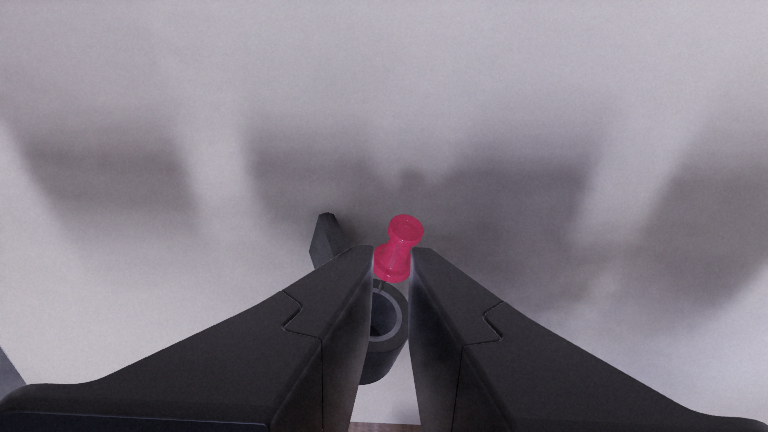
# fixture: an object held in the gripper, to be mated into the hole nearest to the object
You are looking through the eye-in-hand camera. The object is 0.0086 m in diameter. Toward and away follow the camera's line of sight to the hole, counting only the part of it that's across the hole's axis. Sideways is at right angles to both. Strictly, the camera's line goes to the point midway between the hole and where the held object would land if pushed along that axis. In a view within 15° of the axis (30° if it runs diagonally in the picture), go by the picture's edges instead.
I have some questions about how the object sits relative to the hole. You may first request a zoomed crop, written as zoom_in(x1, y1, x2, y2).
zoom_in(250, 190, 480, 420)
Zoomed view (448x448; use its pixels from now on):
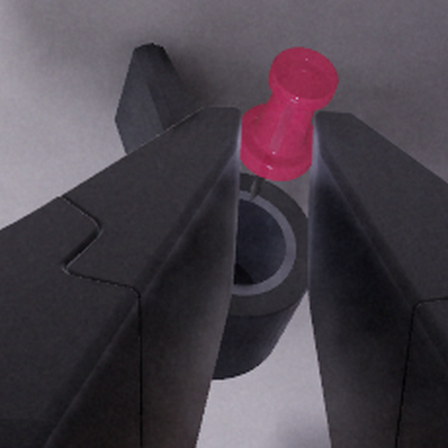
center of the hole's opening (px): [237, 240]
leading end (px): [250, 202]
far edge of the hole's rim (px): [254, 203]
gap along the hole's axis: 14.8 mm
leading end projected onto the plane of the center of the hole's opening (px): [220, 268]
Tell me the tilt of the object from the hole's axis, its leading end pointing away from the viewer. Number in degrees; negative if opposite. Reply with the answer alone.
0
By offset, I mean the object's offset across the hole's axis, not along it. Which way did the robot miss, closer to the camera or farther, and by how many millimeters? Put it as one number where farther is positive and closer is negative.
-4.5 mm
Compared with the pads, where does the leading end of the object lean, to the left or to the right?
left
